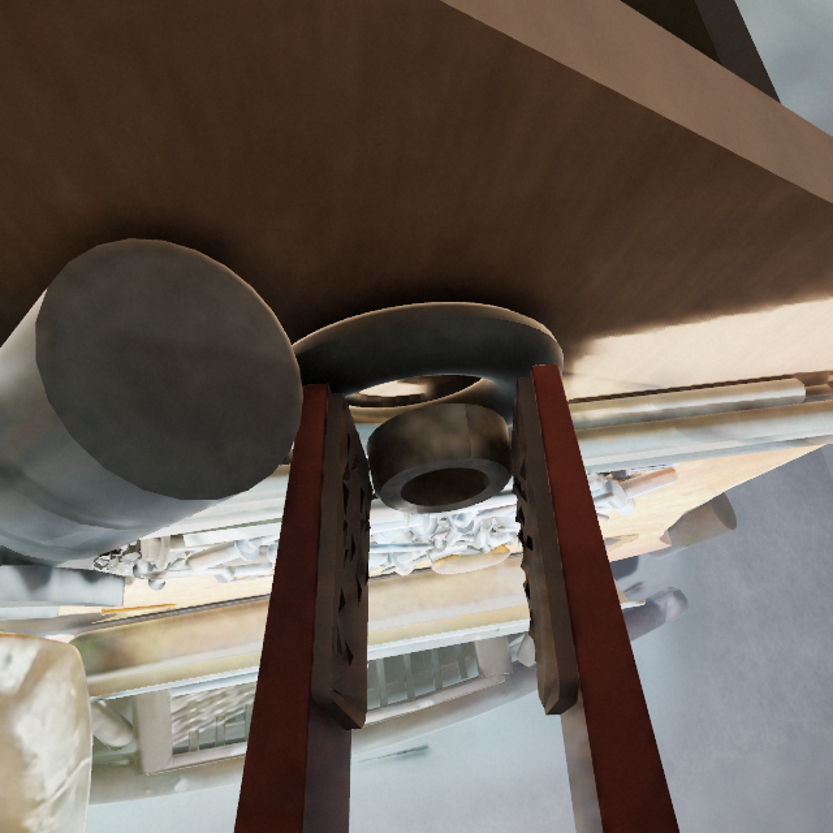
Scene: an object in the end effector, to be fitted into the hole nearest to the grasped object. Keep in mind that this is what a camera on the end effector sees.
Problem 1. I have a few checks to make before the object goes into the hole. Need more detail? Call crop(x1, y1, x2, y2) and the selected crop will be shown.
crop(290, 260, 660, 630)
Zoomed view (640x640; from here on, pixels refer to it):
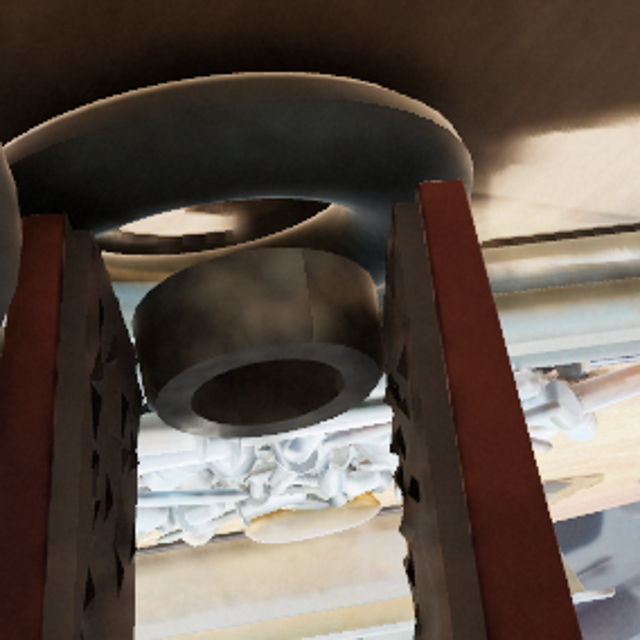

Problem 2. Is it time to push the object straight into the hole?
Not yet. Tilt the object's tail end 11° further from the camera, pivoting on its leading end. Move the object 3.0 mm to the left and 2.3 mm further from the camera. Then slide it straight in.
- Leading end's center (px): (254, 313)
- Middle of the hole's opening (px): (215, 275)
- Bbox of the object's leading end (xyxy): [131, 247, 375, 367]
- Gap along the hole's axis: 5.1 mm
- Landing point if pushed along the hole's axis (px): (244, 261)
